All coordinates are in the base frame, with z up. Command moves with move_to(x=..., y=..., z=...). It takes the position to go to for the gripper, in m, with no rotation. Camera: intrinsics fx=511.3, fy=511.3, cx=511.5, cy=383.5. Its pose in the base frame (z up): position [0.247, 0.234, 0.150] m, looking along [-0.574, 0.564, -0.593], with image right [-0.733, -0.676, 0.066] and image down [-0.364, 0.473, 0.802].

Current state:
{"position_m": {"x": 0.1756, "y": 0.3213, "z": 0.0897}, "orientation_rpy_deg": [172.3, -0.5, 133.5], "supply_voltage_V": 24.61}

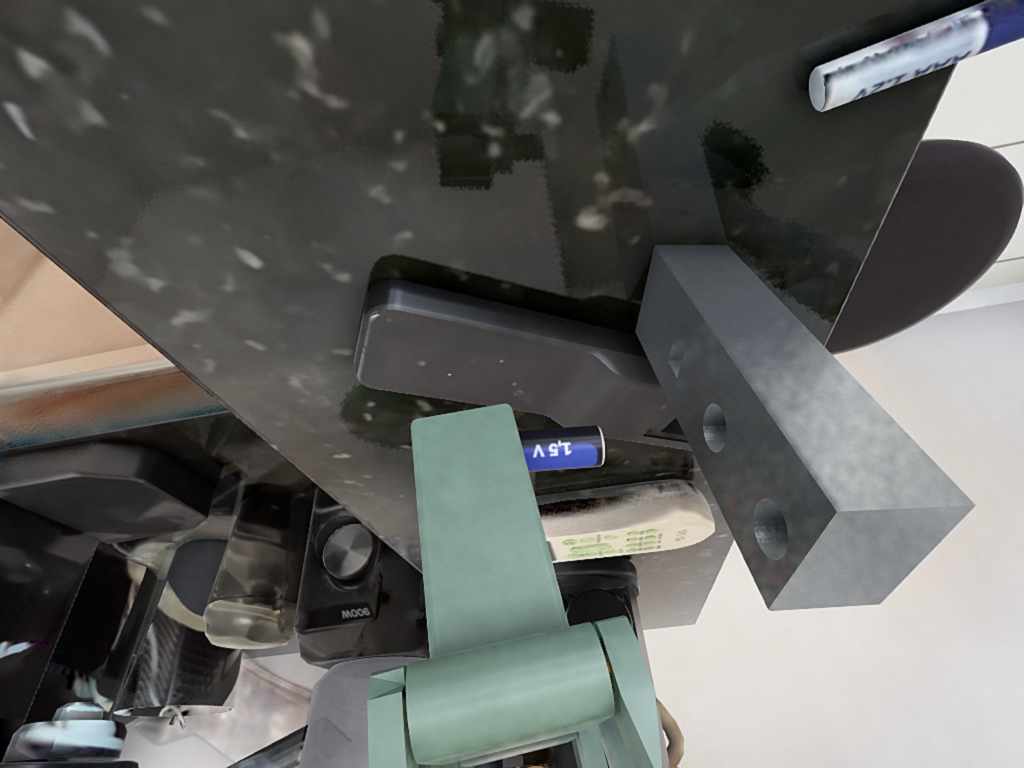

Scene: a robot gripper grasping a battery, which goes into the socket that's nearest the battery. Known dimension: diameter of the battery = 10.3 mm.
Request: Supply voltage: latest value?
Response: 24.61 V
